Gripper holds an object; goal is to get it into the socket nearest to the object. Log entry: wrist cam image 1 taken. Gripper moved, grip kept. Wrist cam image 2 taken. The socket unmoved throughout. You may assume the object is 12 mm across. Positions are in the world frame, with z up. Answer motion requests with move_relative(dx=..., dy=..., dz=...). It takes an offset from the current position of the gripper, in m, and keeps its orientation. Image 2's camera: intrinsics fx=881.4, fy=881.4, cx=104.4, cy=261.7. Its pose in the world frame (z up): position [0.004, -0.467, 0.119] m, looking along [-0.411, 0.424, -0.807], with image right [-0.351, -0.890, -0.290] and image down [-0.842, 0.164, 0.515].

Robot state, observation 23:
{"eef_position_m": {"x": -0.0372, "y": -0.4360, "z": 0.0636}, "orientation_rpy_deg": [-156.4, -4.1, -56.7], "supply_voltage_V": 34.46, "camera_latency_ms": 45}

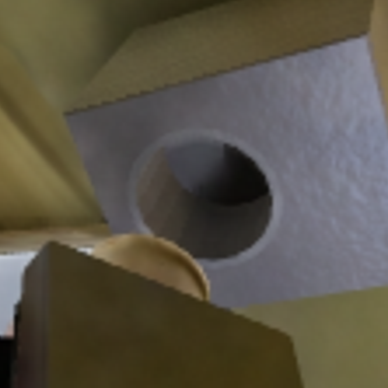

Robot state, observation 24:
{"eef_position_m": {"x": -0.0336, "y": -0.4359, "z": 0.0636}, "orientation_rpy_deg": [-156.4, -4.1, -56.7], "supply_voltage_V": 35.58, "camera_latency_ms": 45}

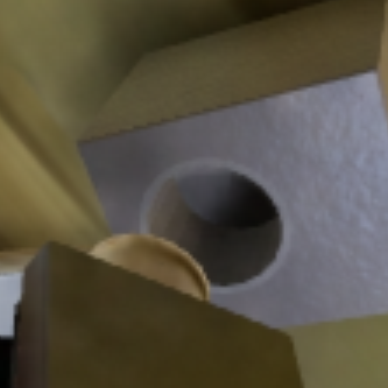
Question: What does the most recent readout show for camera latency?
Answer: 45 ms
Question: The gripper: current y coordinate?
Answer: -0.4359 m
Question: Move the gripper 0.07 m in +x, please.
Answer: move_relative(dx=0.0700, dy=0.0000, dz=0.0000)
